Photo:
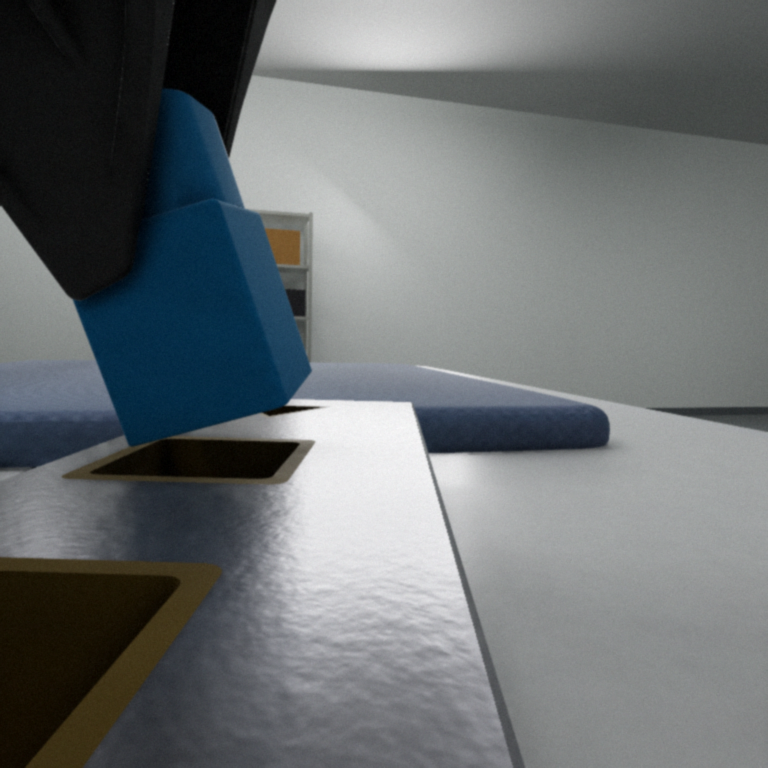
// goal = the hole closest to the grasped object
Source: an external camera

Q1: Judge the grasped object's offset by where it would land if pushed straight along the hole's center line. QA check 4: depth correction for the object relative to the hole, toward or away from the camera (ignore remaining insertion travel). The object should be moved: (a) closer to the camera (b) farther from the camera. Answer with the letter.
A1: a
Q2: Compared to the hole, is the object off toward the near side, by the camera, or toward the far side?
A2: Toward the far side, 1.7 mm.
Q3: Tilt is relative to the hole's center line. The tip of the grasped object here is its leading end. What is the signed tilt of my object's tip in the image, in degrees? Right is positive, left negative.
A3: 18°
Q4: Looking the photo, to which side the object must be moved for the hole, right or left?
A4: Left
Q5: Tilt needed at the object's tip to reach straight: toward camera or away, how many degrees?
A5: Toward, 2°
